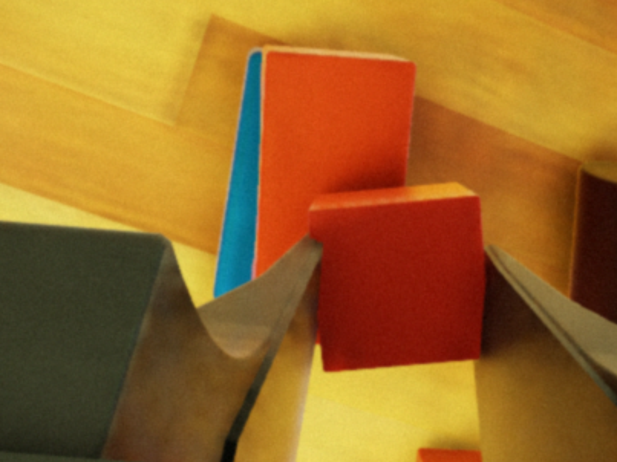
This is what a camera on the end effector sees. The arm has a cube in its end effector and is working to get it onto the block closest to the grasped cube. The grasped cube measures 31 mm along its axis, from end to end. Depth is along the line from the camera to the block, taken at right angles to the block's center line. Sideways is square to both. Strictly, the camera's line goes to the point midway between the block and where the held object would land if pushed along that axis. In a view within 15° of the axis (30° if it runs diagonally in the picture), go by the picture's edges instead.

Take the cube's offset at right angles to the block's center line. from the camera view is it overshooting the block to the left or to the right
to the right
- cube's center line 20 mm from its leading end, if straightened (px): [410, 287]

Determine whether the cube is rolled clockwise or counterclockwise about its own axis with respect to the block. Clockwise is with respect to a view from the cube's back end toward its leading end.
counterclockwise

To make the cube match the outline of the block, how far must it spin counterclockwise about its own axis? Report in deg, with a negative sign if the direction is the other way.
-9.2
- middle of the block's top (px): [332, 209]

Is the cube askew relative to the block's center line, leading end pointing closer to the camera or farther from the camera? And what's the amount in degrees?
10.0° farther

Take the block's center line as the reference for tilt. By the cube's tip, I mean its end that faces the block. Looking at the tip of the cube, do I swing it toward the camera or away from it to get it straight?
Toward
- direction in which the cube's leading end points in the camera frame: [0.00, -0.17, 0.99]
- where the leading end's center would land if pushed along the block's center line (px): [388, 250]
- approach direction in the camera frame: [-0.12, -0.30, 0.95]

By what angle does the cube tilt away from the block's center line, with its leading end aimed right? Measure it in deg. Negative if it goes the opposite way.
2.8

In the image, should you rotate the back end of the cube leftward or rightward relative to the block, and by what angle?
Rightward, 2.8°
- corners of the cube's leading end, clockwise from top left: [315, 194], [458, 181], [467, 317], [328, 329]

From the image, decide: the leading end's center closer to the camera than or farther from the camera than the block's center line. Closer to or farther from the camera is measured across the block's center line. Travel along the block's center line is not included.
farther
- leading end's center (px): [392, 257]
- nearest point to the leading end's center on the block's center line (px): [334, 214]

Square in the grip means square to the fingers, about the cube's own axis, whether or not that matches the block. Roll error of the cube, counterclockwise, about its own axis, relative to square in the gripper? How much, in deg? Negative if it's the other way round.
9.8
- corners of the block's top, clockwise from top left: [265, 50], [418, 61], [391, 349], [251, 345]
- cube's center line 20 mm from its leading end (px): [397, 273]

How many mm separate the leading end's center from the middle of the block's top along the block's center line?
Hard to tell from nearly end-on: about 0 to 8 mm. A side view would help.
